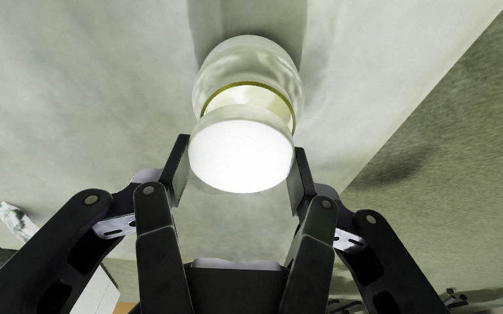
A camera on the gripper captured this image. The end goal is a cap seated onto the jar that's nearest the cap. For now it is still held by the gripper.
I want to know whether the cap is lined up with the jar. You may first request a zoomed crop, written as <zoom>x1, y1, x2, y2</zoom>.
<zoom>130, 20, 330, 220</zoom>
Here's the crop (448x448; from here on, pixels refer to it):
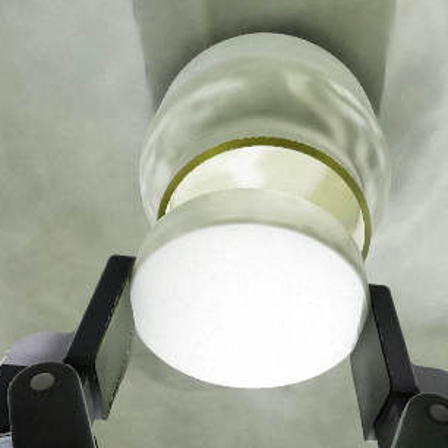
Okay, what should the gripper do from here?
Tilt the cap's rear end 4° toward the viewer, pivoting on its leading end. Move the cap 3.0 mm to the right and 10.9 mm toward the viewer. Then slide it straight on.
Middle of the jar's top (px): (264, 244)
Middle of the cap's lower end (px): (251, 287)
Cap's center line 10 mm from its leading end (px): (249, 313)
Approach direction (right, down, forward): [0.00, -0.67, 0.74]
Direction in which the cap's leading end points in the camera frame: [0.01, -0.72, 0.70]
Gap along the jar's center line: 5.6 mm
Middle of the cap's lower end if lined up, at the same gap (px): (263, 256)
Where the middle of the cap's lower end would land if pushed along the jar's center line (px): (252, 275)
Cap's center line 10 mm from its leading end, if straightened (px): (250, 311)
